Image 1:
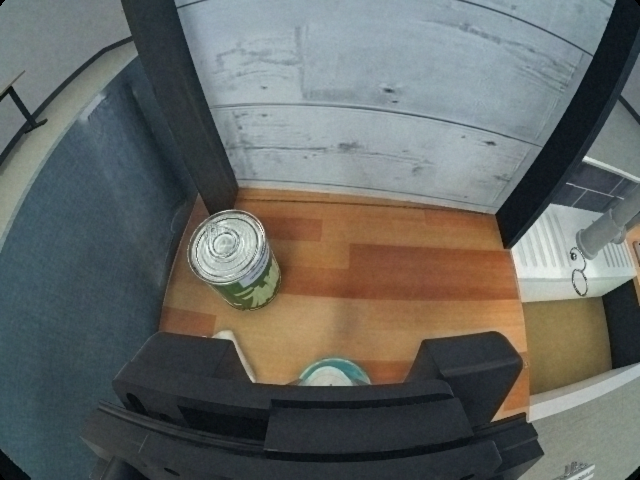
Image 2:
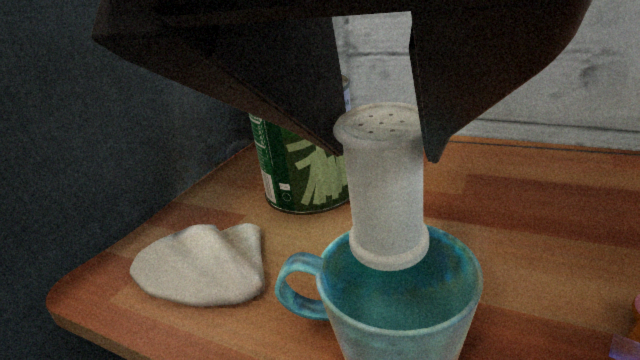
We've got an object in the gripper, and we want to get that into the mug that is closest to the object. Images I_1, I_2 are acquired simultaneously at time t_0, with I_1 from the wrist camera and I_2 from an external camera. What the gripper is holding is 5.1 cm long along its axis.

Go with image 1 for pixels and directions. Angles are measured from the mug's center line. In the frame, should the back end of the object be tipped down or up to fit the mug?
up

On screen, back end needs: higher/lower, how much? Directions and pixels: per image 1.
Higher, 5°

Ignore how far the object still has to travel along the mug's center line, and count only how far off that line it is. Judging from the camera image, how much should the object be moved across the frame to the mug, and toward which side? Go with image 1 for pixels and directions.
4 mm toward the right

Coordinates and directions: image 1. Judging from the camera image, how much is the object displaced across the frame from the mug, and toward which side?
4 mm toward the left

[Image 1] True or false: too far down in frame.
False
